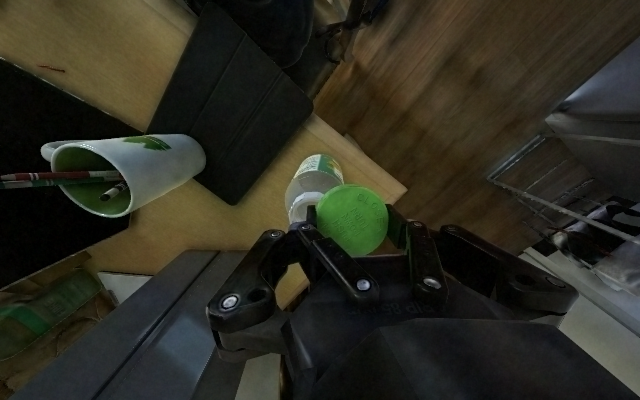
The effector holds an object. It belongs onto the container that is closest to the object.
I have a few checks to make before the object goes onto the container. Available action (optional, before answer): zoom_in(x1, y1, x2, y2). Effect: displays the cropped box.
zoom_in(270, 60, 470, 260)
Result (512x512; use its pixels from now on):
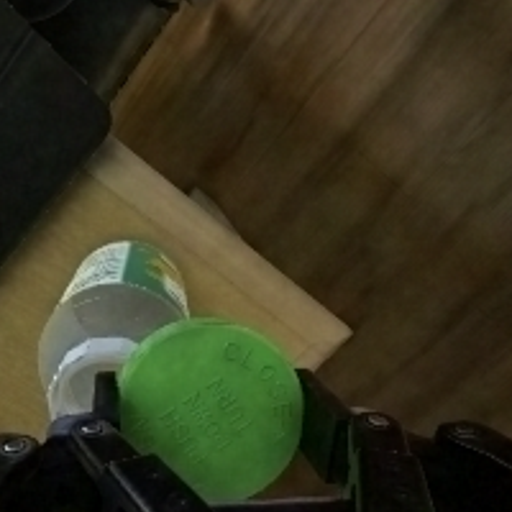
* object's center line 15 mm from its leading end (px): (208, 415)
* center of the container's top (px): (108, 406)
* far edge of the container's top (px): (108, 457)
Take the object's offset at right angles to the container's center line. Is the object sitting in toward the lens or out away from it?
in
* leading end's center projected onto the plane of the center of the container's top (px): (193, 362)
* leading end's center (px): (200, 403)
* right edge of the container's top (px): (170, 409)
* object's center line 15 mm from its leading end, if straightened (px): (203, 426)
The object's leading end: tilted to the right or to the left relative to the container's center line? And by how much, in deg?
left, 5 degrees
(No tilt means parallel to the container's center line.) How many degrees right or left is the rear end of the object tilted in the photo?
5° right.
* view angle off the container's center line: 31 degrees
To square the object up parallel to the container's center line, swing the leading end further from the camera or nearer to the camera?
nearer
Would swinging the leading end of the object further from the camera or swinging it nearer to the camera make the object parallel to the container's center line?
nearer
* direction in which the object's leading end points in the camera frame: [-0.04, -0.18, 0.98]
